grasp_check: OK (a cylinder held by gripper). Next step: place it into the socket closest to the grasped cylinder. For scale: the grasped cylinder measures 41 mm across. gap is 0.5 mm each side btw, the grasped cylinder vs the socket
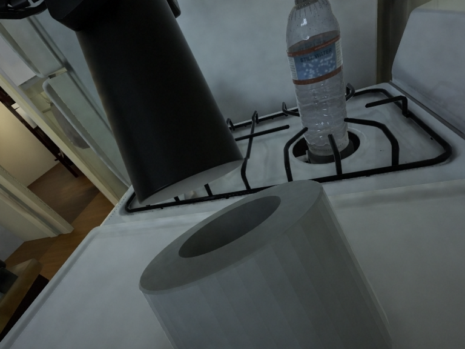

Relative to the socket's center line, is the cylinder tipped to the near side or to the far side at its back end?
Far side

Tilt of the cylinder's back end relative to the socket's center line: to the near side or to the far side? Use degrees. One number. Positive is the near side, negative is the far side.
-8

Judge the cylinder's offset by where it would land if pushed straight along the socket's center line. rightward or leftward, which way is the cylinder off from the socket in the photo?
leftward

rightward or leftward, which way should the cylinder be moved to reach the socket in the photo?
rightward

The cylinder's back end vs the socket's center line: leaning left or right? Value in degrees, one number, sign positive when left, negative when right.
-4
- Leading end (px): (195, 184)
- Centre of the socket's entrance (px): (229, 222)
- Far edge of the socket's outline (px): (223, 213)
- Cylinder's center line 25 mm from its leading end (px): (170, 125)
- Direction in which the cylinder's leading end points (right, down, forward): [0.41, 0.91, -0.10]
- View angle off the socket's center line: 76 deg
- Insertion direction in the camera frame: [0.46, 0.89, 0.05]
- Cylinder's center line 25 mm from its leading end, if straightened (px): (163, 124)
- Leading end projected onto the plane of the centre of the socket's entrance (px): (218, 227)
